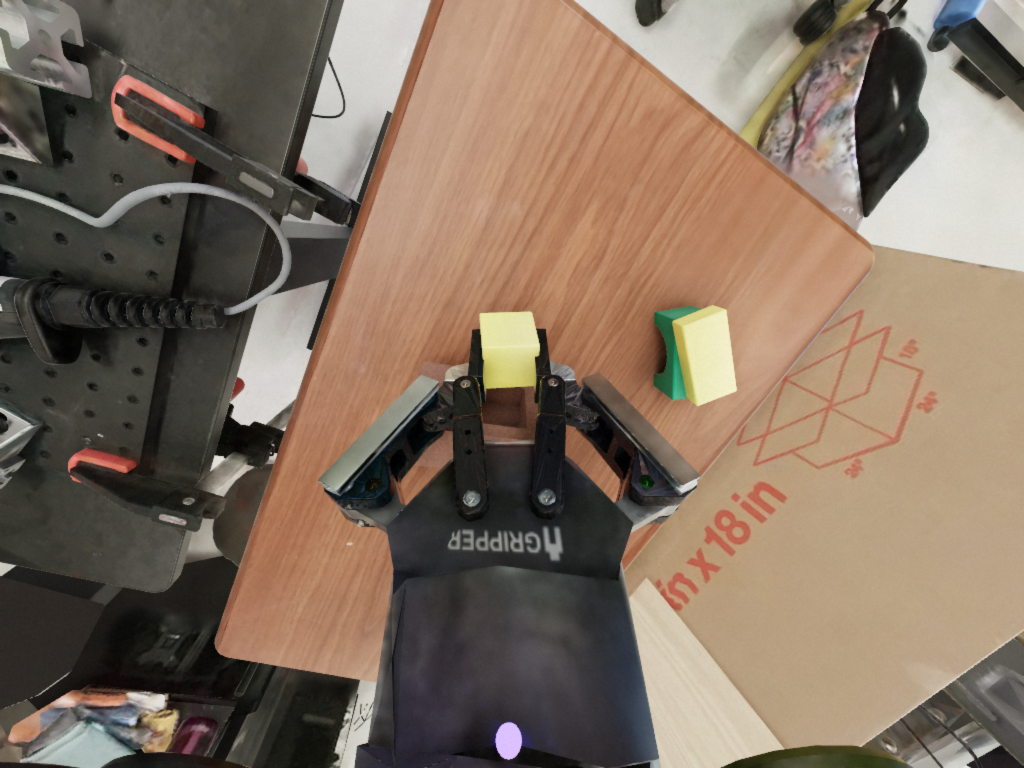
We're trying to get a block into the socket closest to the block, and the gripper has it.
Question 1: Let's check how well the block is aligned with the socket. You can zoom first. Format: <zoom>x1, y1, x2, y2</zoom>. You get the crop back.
<zoom>390, 290, 560, 460</zoom>
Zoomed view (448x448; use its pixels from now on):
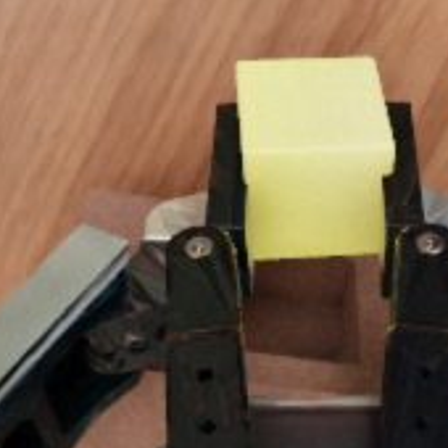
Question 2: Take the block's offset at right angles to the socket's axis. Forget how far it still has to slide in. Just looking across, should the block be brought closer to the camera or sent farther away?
closer
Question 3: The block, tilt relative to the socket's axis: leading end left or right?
right
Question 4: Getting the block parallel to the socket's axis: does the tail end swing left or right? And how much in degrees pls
11° right
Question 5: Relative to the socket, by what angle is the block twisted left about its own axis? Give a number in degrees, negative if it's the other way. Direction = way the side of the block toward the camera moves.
-5
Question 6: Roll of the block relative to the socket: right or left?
right
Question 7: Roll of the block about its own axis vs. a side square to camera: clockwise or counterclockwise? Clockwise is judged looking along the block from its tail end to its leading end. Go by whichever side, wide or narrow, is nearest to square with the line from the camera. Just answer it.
counterclockwise
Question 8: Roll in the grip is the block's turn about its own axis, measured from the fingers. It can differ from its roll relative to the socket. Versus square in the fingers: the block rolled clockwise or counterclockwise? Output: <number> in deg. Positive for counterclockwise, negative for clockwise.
5
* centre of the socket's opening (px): (290,301)
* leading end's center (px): (311,209)
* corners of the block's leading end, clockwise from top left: (242,166), (368,161), (387,255), (248,262)
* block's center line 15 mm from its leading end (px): (313,156)
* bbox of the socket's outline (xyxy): [217, 241, 361, 366]
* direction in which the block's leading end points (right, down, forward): [-0.03, 0.69, 0.72]
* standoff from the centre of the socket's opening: 22.4 mm
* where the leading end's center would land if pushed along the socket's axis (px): (290,278)
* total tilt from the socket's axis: 12°
